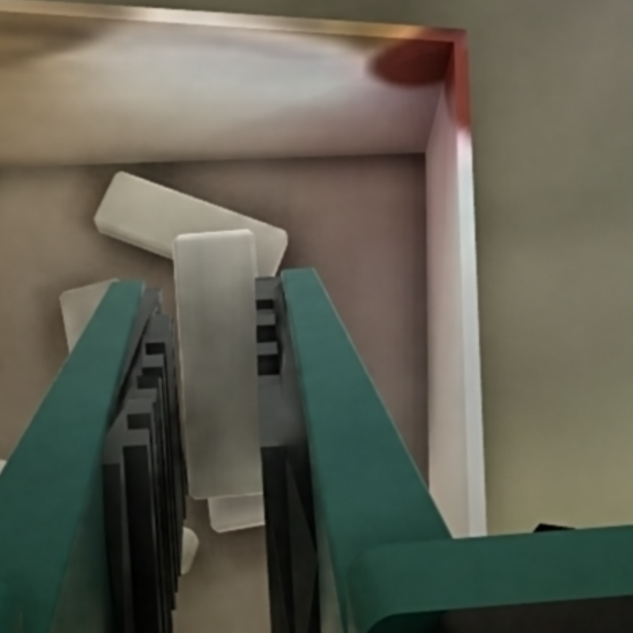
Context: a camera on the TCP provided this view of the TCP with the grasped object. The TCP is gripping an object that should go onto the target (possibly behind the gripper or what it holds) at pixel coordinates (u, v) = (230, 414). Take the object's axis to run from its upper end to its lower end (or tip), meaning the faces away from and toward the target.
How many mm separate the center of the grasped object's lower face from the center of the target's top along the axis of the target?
Unclear from nearly end-on: roughly 19 to 38 mm. A look from the side would help.
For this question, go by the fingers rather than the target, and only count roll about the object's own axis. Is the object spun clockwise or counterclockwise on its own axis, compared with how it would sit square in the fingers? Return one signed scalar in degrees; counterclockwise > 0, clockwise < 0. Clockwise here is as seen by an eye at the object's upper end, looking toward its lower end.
1
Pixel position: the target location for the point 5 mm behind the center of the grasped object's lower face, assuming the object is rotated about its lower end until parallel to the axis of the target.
(220, 347)
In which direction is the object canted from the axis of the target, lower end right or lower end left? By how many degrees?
2° left
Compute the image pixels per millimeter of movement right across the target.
6.4
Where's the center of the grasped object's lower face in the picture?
(223, 357)
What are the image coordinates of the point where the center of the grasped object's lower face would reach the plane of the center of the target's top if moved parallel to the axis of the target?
(236, 408)
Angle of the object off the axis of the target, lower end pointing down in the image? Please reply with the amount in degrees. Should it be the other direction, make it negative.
-22
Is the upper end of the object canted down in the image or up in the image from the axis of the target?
Down
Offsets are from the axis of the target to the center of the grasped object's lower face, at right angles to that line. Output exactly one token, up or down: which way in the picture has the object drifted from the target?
up
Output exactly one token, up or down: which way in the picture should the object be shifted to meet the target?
down
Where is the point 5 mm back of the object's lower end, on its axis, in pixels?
(222, 363)
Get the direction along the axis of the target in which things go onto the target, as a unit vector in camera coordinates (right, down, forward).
[0.02, 0.48, 0.88]
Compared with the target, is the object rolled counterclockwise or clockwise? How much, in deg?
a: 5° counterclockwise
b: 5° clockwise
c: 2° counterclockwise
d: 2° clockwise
b
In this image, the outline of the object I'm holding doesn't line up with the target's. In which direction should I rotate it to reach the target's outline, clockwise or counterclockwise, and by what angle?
Counterclockwise, 5°.
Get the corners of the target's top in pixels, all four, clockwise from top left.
(184, 319), (248, 308), (280, 518), (210, 531)
